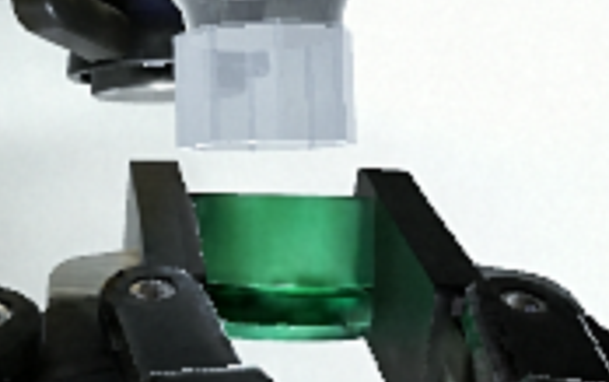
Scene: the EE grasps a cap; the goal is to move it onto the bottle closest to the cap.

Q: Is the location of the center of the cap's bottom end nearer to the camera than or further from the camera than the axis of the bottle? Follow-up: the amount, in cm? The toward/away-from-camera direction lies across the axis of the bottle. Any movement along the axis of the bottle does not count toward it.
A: Unclear from this view: somewhere between 1.40 cm nearer and 1.50 cm further. A closer look or another angle would help.
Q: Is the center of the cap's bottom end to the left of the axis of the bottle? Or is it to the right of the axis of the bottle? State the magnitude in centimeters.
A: Right, 0.01 cm
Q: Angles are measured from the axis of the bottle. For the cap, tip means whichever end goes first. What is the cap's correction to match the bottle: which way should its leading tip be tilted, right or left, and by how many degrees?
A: Left, 2 degrees
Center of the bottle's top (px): (266, 147)
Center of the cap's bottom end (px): (268, 194)
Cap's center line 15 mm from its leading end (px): (267, 296)
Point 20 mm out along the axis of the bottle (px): (270, 290)
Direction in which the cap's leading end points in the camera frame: [0.02, -1.00, 0.08]
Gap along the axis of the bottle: 0.65 cm
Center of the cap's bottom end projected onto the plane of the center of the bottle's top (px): (266, 151)
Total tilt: 2 degrees
